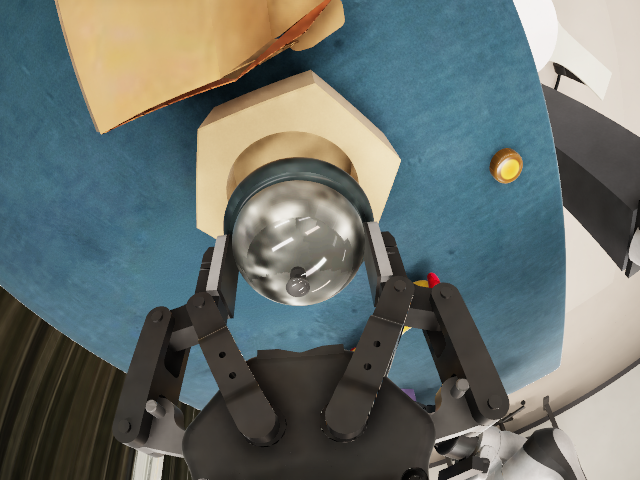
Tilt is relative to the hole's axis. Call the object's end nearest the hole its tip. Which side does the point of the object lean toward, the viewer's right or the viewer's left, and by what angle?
The viewer's right, 2°
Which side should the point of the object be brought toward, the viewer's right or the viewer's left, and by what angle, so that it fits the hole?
The viewer's left, 2°
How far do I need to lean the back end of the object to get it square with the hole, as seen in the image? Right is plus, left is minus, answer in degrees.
2°
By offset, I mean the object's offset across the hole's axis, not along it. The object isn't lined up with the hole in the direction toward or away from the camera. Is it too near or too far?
Too far
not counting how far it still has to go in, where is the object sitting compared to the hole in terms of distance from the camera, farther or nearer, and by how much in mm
farther, 2.2 mm
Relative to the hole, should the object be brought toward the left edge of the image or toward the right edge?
It should be brought toward the left edge.
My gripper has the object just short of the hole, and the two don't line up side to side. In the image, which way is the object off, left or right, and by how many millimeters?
Right, 2.8 mm
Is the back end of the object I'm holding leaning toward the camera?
Yes.
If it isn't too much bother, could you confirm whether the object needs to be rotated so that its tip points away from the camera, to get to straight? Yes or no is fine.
No
